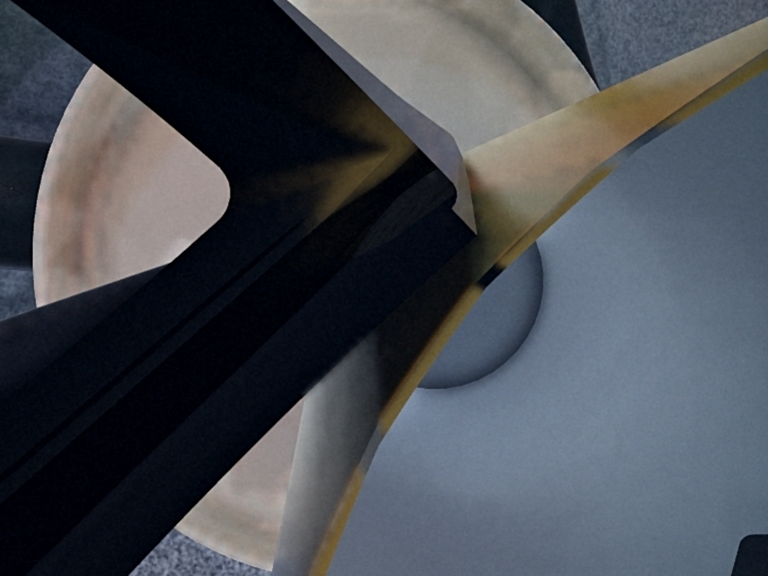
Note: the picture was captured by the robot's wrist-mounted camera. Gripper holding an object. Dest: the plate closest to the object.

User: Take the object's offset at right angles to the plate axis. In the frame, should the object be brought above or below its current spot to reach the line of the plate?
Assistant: Above
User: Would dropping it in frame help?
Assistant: No
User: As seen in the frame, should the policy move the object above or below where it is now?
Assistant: Above
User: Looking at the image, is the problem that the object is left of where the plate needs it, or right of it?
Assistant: It's right of it.
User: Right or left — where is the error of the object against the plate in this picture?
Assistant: Right
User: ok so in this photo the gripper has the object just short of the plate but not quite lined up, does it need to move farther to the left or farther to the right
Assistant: farther to the left
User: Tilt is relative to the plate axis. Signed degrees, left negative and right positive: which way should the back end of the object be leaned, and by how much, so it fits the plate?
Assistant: +6.5°
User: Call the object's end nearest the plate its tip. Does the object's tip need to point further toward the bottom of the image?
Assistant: Yes
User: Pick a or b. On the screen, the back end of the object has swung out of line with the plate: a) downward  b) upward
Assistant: a
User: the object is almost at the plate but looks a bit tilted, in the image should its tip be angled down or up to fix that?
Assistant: its tip should be angled down.
